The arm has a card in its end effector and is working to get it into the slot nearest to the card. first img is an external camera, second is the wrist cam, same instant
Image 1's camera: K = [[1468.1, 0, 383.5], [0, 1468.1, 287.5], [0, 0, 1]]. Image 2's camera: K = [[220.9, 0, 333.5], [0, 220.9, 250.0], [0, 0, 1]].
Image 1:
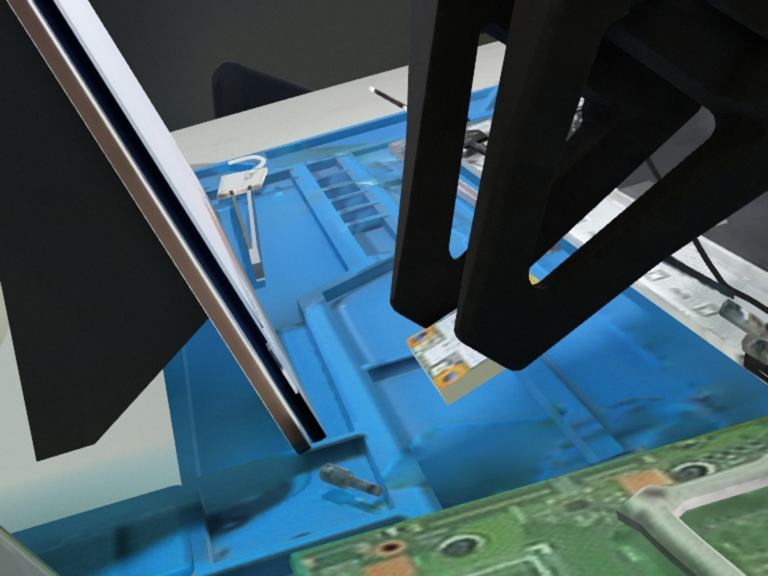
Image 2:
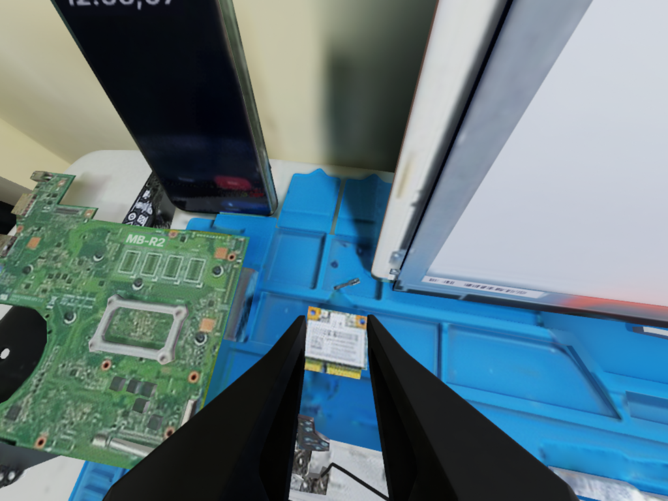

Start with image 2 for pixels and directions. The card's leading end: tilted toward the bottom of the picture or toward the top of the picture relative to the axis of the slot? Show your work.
Leading end at [335, 341]
10 mm back along its center line: [334, 336]
If it were straight, that would be at [333, 342]
The difference has a component of 5.6 px toward the top of the picture
At about 2.37 px/mm, that's 5.6 / 2.37 = 2.4 mm
Its rear end leans asin(2.4 / 10) = 14° that way, so its leading end points toward the bottom of the picture
Answer: Down
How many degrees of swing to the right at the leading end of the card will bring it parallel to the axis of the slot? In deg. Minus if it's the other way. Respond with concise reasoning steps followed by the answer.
Leading end at [335, 341]
10 mm back along its center line: [334, 336]
If it were straight, that would be at [333, 342]
The difference has a component of 1.2 px to the right
At about 2.19 px/mm, that's 1.2 / 2.19 = 0.5 mm
Its rear end leans asin(0.5 / 10) = 3° that way, so its leading end points to the left
Answer: 3
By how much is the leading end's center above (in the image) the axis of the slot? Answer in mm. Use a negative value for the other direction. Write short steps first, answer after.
Leading end at [335, 341], slot at [342, 332]
Gap along the axis ≈ 20.0 mm
Pushed straight in, it lands at [337, 339]
Its miss has a component of 7.4 px toward the bottom of the picture
Scale that way ≈ 1.84 px/mm
Offset = 7.4 / 1.84 = 4.0 mm
Answer: -4.0
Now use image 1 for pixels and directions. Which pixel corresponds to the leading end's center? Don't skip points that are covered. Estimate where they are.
[491, 340]
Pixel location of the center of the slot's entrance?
[489, 438]
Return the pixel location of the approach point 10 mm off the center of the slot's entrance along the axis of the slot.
[478, 391]
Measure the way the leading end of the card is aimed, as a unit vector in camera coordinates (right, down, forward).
[0.46, 0.83, 0.31]
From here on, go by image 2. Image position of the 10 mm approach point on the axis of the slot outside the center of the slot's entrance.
[341, 332]
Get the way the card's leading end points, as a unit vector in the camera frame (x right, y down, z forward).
[0.02, 0.55, 0.83]
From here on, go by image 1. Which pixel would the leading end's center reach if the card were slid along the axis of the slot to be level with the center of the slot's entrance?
[512, 434]
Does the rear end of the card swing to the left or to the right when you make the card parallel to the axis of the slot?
Right
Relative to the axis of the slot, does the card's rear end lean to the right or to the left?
Left
